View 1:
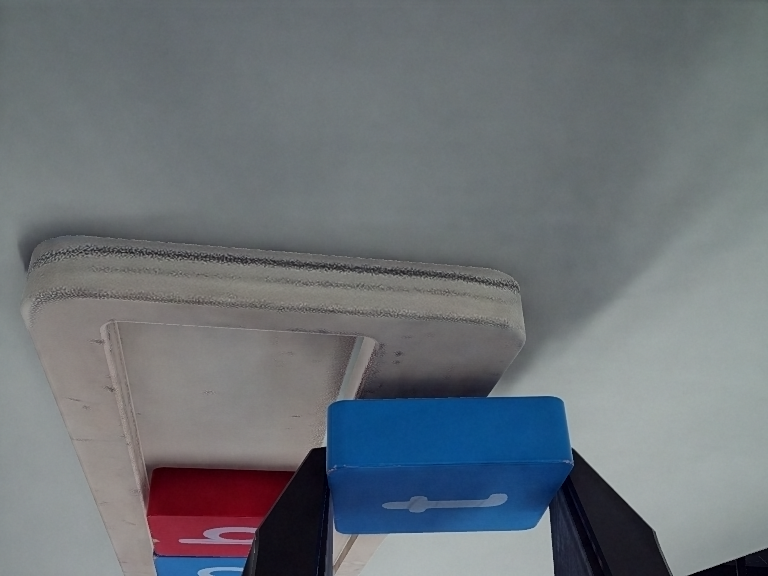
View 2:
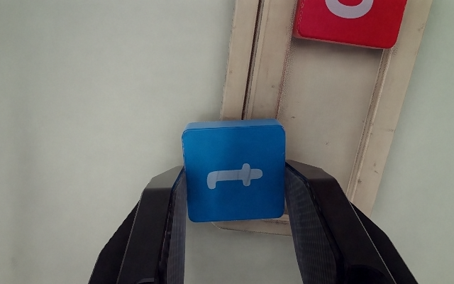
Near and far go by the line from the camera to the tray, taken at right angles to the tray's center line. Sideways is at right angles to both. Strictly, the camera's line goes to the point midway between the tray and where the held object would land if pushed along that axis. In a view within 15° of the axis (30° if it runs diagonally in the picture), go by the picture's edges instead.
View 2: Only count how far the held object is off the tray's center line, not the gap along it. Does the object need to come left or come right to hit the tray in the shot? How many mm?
Right, 30.8 mm

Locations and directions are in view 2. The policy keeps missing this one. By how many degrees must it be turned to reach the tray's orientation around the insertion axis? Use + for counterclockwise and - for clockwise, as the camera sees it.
-10°

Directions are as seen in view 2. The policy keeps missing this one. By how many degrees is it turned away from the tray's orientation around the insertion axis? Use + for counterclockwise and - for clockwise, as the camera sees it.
10°

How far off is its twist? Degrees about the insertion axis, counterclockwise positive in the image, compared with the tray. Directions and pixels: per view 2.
+10
